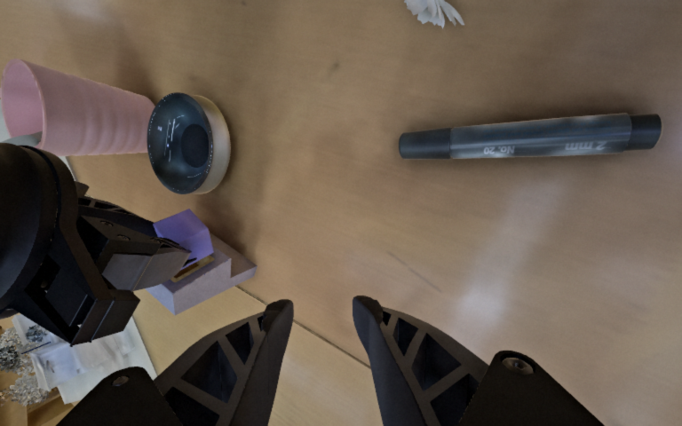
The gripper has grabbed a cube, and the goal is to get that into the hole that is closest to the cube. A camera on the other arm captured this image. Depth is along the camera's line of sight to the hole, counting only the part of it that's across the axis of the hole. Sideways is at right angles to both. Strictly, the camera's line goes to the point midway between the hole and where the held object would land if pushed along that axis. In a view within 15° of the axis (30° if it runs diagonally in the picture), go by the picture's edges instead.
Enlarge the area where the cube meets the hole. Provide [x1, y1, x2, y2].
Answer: [120, 190, 260, 330]
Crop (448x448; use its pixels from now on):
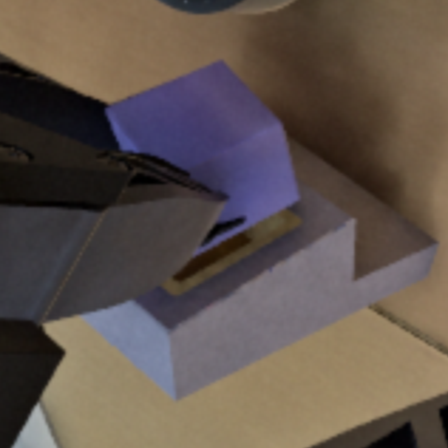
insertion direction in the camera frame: [-0.24, 0.81, 0.54]
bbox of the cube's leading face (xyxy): [136, 135, 302, 259]
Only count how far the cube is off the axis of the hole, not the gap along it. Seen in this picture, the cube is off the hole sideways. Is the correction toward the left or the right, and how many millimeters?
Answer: Toward the left, 6.1 mm
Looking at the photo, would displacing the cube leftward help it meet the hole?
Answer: Yes
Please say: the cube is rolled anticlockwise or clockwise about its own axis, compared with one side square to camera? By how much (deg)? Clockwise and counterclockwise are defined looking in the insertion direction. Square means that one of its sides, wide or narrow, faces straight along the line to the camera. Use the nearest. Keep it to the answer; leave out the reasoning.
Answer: 14 deg anticlockwise
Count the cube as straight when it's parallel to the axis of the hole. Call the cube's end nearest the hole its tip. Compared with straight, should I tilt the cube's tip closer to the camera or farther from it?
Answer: Closer to the camera.
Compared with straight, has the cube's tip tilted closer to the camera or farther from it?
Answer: Farther from the camera.
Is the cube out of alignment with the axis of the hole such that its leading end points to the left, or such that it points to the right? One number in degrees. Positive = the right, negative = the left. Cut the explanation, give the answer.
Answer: 9
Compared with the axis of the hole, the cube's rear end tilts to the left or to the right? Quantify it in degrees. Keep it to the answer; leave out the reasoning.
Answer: 9 deg left
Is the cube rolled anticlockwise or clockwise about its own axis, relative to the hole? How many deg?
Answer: 10 deg clockwise
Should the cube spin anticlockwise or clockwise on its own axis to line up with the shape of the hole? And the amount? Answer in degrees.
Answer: 10 deg anticlockwise
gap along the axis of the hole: 7.3 mm
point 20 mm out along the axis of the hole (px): (189, 160)
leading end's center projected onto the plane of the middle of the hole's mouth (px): (221, 214)
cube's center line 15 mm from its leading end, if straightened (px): (217, 148)
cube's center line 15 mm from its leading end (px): (207, 154)
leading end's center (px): (220, 193)
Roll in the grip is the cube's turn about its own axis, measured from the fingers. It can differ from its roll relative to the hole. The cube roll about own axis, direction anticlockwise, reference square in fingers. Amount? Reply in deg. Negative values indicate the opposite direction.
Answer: -10
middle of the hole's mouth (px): (194, 219)
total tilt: 11 deg
